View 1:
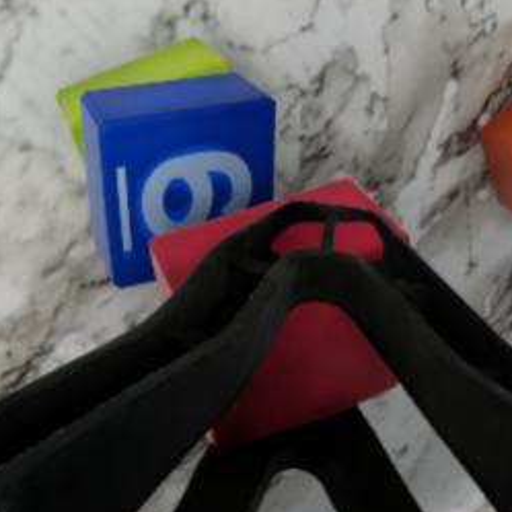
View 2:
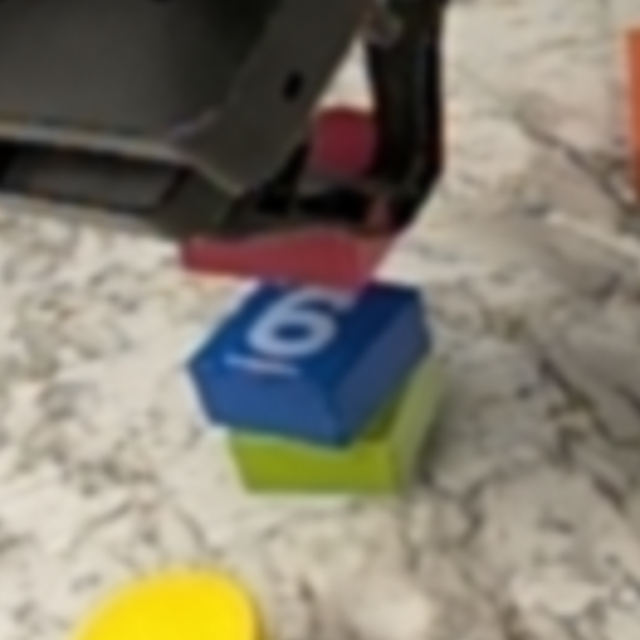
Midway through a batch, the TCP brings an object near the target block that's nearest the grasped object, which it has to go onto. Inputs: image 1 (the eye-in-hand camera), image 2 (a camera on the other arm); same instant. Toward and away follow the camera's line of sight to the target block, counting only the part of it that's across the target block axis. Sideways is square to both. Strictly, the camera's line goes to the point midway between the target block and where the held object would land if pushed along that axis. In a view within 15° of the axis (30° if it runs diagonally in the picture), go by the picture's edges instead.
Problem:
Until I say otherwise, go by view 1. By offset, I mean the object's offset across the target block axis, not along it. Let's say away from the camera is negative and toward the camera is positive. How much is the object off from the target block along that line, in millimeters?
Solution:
-5.7 mm
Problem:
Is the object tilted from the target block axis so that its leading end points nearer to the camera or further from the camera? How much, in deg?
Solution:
4 degrees nearer
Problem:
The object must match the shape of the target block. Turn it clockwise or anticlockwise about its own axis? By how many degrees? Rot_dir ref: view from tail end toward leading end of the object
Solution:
7 degrees clockwise
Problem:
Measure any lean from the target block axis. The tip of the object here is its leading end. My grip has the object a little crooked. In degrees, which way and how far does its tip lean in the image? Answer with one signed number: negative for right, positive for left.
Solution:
-4°
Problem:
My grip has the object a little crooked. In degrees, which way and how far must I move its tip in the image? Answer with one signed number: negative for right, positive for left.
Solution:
4°
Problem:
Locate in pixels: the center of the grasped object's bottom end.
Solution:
[261, 288]
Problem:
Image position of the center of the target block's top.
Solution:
[194, 197]
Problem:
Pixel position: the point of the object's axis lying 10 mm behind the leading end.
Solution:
[292, 333]
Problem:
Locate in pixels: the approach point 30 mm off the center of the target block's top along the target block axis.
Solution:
[279, 299]
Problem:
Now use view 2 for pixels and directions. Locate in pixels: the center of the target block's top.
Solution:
[301, 321]
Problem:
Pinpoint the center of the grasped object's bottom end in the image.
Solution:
[311, 227]
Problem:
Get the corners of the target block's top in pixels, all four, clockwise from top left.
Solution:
[278, 260], [424, 284], [328, 391], [179, 364]
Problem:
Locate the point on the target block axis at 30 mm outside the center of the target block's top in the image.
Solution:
[262, 184]
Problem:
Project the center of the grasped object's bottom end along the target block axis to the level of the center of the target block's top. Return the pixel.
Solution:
[335, 318]
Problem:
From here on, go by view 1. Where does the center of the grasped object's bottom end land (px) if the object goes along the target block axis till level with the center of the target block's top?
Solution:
[208, 222]
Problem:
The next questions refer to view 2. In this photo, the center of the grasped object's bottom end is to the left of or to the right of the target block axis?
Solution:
Right
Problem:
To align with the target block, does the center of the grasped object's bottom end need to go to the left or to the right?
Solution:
Left
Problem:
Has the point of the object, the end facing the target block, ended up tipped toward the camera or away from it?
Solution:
Away from it
